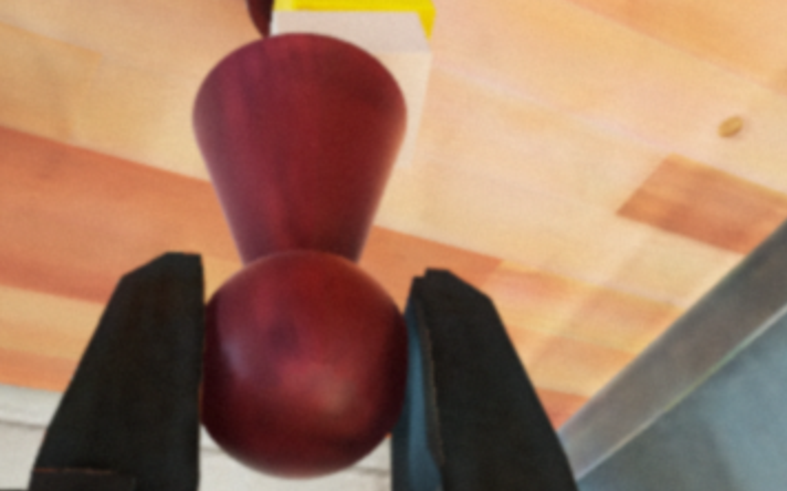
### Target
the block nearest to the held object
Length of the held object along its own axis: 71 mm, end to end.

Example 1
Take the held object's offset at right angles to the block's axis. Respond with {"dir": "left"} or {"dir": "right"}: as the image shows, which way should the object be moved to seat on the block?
{"dir": "right"}
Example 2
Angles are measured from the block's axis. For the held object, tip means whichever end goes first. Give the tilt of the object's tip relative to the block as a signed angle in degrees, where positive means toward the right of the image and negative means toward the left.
+6°
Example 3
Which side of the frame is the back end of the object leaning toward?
Left
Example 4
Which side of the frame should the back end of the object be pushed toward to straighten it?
Right
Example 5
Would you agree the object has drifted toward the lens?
Yes
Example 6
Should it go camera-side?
No.
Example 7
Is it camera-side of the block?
Yes.
